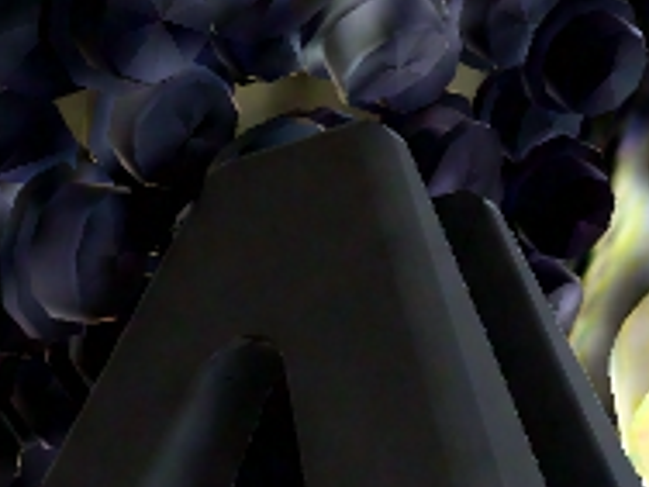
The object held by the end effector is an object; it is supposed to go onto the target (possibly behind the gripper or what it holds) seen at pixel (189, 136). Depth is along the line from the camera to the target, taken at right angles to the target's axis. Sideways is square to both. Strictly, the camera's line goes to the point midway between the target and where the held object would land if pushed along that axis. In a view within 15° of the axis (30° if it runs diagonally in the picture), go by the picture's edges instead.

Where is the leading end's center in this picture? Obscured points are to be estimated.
(267, 195)
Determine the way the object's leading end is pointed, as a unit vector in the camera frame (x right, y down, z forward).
[-0.58, -0.37, 0.73]
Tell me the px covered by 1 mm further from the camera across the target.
9.9
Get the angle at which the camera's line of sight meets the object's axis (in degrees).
46 degrees
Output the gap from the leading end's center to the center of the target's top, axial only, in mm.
7 mm
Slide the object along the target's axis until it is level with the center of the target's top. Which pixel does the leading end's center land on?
(218, 155)
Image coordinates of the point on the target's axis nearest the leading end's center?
(237, 176)
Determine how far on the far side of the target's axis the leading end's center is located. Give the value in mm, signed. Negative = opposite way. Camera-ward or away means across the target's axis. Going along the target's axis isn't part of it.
4
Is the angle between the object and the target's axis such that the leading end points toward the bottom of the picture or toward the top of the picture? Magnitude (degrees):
up, 2 degrees
